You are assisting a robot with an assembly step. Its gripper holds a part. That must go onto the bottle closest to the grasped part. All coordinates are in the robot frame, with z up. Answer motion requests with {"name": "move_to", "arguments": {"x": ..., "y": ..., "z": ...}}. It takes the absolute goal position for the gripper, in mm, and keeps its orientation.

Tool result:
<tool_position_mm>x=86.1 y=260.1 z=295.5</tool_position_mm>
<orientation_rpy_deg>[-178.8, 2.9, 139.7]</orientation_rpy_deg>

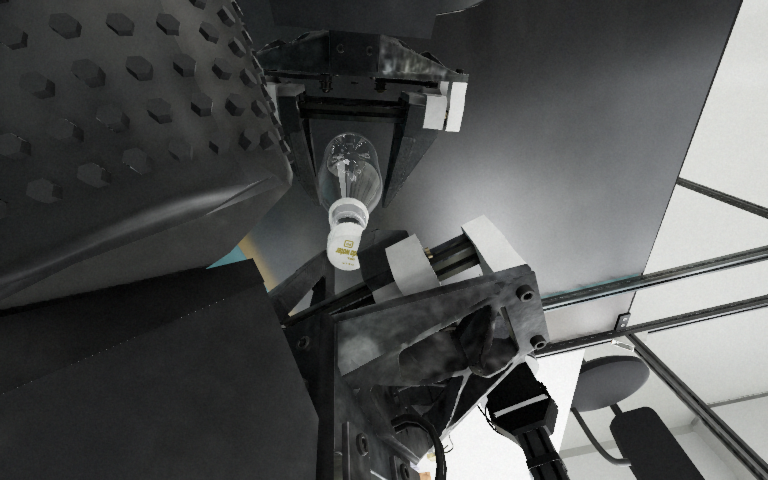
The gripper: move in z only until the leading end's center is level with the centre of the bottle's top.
{"name": "move_to", "arguments": {"x": 86.1, "y": 260.1, "z": 292.6}}
